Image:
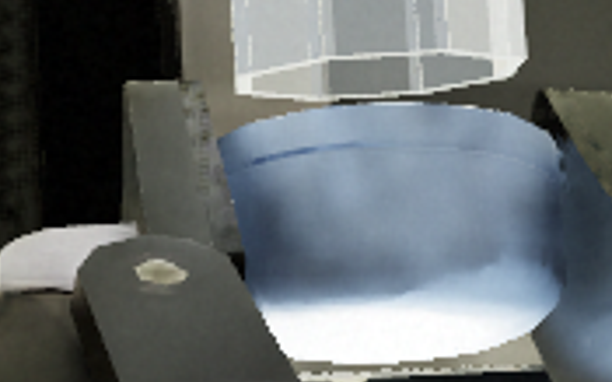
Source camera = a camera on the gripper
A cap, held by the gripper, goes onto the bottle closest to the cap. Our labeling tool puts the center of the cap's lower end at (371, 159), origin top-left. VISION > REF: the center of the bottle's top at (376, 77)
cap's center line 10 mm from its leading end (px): (376, 266)
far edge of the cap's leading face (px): (374, 211)
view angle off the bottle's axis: 82 degrees
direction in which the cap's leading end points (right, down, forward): [0.02, -0.95, 0.32]
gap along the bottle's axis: 7 mm
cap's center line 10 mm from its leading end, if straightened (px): (377, 269)
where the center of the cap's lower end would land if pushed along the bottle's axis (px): (366, 78)
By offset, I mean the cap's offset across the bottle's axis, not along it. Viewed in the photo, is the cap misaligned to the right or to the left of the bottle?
Left
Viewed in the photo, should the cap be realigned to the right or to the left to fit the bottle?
Right
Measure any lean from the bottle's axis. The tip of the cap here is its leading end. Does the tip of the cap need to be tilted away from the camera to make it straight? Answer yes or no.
no
